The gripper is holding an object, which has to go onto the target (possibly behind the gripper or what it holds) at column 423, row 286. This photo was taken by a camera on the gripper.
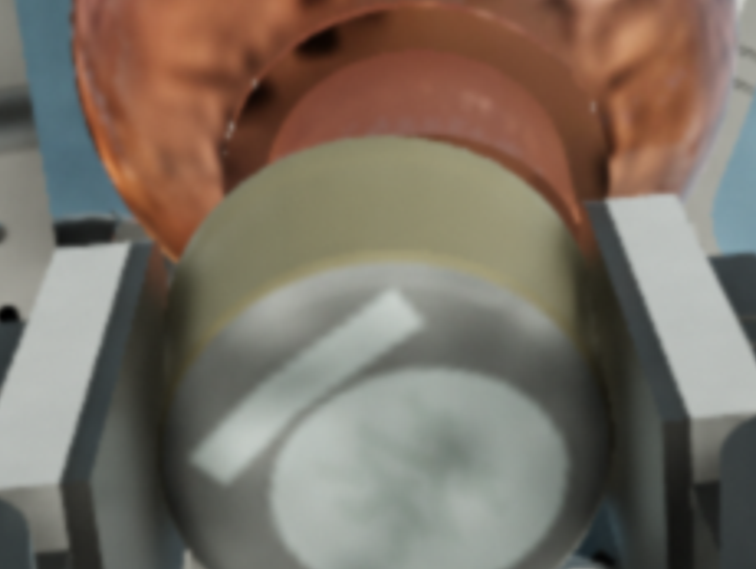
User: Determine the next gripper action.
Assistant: Move the object 3 mm right. Then slide it straight on.
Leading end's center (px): (383, 329)
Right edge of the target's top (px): (591, 280)
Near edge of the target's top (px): (420, 132)
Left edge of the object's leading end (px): (165, 339)
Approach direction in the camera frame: [-0.11, -0.41, 0.91]
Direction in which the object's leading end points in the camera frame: [-0.13, -0.39, 0.91]
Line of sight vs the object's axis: 29°
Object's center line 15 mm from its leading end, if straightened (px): (383, 444)
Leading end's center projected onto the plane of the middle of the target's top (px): (383, 290)
